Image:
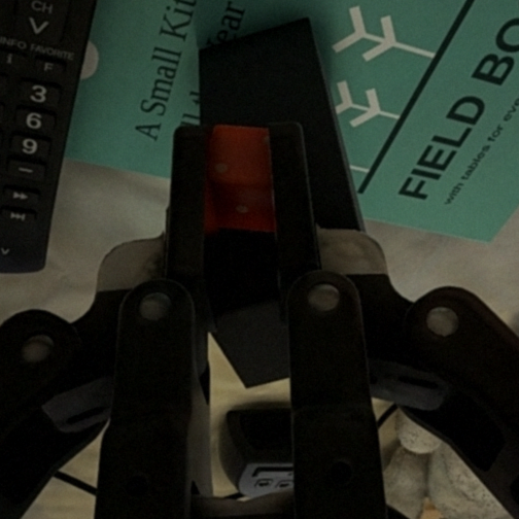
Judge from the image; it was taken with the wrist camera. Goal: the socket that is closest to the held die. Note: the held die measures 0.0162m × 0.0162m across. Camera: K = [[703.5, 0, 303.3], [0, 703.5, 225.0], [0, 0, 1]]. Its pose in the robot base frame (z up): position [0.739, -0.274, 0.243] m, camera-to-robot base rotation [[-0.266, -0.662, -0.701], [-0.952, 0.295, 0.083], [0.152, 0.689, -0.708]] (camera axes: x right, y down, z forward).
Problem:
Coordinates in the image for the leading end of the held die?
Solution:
(251, 202)

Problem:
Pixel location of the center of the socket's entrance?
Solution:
(266, 233)

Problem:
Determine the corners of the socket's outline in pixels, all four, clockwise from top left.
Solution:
(227, 215), (301, 194), (310, 251), (230, 274)

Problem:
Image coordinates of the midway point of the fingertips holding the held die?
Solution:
(241, 155)

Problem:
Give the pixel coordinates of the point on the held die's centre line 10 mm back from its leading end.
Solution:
(247, 173)

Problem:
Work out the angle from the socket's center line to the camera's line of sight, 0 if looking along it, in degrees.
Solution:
46.1

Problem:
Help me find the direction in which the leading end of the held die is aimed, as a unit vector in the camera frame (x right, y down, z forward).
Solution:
[0.01, 0.58, 0.81]

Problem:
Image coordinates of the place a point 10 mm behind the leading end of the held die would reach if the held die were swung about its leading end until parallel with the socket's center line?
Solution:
(236, 170)

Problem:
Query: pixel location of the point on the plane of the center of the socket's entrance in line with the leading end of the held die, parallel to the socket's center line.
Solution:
(265, 233)

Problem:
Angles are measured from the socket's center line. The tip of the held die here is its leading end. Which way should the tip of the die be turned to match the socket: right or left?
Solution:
Right

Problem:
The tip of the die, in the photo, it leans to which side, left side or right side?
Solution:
left

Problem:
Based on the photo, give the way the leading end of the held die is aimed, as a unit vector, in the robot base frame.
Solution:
[-0.96, 0.23, -0.17]

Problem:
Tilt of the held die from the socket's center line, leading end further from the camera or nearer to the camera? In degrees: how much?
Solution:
12.3° further

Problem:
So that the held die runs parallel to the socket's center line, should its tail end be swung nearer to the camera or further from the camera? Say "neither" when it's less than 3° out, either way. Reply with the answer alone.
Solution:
Further

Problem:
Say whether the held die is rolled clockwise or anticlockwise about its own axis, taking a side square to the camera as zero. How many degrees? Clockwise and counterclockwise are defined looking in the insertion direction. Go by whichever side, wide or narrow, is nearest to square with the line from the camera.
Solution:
14.8° clockwise

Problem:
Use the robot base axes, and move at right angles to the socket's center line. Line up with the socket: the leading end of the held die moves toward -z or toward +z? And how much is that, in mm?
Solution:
0 mm

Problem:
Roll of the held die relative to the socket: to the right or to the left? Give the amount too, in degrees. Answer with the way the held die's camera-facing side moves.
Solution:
14.6° left

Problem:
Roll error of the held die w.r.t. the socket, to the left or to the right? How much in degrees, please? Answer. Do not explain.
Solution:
14.6° left

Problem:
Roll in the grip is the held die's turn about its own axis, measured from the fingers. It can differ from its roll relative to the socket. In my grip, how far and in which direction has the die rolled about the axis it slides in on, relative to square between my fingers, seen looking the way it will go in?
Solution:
10.6° clockwise

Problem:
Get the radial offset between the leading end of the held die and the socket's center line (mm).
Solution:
0
